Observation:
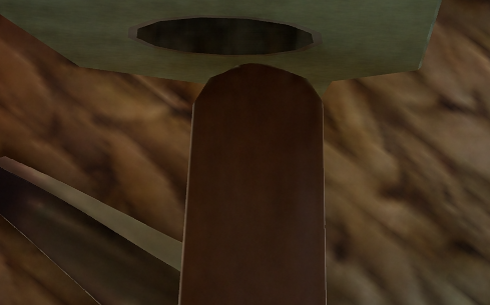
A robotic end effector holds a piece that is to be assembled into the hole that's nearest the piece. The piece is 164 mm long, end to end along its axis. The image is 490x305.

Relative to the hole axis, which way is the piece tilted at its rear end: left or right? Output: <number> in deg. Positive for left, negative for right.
-1
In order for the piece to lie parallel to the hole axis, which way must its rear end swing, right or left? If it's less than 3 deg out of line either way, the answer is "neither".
neither
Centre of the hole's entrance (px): [222, 37]
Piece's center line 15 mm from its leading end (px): [254, 191]
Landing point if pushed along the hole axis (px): [259, 40]
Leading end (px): [257, 75]
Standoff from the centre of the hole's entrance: 5 mm
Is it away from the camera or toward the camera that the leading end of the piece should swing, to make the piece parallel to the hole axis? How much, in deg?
2 deg toward
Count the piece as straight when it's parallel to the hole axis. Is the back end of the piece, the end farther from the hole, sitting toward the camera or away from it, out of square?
Toward the camera
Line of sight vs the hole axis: 73 deg
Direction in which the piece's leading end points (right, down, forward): [0.03, -0.98, 0.19]
